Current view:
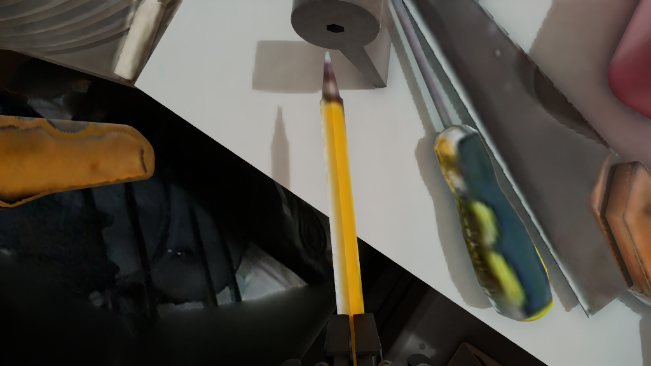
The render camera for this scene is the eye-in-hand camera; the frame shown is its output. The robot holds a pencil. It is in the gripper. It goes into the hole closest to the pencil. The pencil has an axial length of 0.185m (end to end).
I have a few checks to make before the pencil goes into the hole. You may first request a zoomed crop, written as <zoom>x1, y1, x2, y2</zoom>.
<zoom>260, 0, 390, 130</zoom>
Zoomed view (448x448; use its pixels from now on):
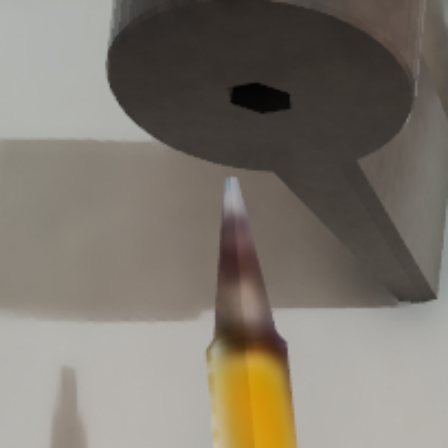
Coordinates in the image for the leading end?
(230, 179)
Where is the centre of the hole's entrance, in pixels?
(259, 98)
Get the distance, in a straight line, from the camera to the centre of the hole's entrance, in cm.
14.4 cm
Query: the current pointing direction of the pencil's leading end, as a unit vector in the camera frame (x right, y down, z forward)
[-0.08, -0.98, 0.17]
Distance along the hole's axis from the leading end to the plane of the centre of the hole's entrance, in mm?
11 mm
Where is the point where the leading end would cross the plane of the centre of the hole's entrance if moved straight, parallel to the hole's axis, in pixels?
(239, 98)
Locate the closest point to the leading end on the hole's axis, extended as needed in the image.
(250, 180)
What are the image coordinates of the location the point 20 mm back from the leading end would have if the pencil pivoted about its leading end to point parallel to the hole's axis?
(214, 333)
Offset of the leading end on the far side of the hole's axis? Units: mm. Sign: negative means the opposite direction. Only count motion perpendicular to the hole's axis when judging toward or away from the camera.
1
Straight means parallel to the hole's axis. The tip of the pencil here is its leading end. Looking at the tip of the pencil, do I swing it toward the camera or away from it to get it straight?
Toward
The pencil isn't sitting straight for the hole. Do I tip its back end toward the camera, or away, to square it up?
Away
